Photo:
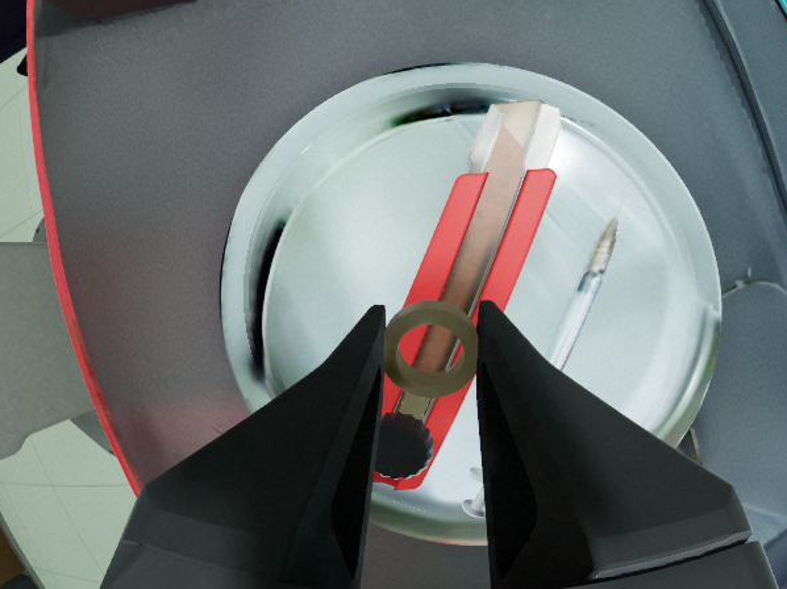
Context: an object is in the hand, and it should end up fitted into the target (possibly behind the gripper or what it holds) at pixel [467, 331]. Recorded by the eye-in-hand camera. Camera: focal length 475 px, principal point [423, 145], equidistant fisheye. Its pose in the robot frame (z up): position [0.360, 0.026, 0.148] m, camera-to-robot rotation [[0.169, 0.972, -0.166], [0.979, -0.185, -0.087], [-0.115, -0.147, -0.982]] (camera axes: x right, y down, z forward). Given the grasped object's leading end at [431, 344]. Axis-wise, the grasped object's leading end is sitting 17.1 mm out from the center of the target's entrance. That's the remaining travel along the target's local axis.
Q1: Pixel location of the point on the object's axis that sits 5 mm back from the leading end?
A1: [430, 352]
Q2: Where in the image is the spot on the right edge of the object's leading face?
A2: [479, 343]
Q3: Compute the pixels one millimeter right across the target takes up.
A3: 3.5
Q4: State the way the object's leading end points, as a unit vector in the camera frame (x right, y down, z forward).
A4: [0.05, 0.01, 1.00]
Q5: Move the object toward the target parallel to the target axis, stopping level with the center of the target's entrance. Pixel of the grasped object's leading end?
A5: [437, 328]
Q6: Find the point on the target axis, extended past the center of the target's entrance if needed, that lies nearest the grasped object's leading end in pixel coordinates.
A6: [465, 347]
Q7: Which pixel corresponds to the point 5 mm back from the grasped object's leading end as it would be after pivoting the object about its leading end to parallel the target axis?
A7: [429, 349]
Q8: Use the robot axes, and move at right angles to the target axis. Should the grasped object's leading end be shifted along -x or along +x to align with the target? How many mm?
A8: +x, 2.2 mm
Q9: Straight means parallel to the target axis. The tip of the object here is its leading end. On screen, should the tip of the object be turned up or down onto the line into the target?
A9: down
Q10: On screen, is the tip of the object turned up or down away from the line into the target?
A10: up
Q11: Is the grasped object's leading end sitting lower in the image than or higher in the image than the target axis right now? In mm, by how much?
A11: Higher, 0.8 mm
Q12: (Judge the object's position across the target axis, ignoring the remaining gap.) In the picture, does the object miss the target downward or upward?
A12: It misses upward in the picture.
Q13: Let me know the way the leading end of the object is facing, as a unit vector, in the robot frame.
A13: [-0.15, -0.04, -0.99]
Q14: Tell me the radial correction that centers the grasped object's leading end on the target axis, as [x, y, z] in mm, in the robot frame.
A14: [2.2, 8.4, 0.0]
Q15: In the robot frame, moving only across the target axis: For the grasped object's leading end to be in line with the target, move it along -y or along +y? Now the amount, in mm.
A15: +y, 8.4 mm
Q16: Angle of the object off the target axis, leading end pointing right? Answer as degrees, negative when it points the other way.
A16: -4
